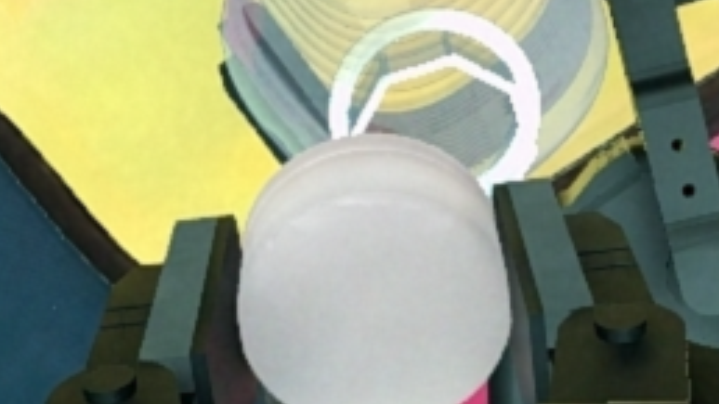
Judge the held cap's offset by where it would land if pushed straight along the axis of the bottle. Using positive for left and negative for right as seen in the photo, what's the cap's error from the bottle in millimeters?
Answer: +11.6 mm
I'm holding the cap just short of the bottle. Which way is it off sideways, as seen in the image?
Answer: Left.
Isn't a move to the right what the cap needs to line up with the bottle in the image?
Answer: Yes
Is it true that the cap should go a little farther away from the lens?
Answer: No
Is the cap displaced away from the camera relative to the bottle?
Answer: Yes
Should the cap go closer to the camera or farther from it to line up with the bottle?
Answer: Closer
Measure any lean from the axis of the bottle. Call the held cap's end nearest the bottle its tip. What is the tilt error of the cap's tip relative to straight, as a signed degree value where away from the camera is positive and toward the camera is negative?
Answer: -5°
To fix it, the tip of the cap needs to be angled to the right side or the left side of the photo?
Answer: It needs to be angled to the left side.
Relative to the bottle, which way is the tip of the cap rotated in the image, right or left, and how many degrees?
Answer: Right, 2 degrees
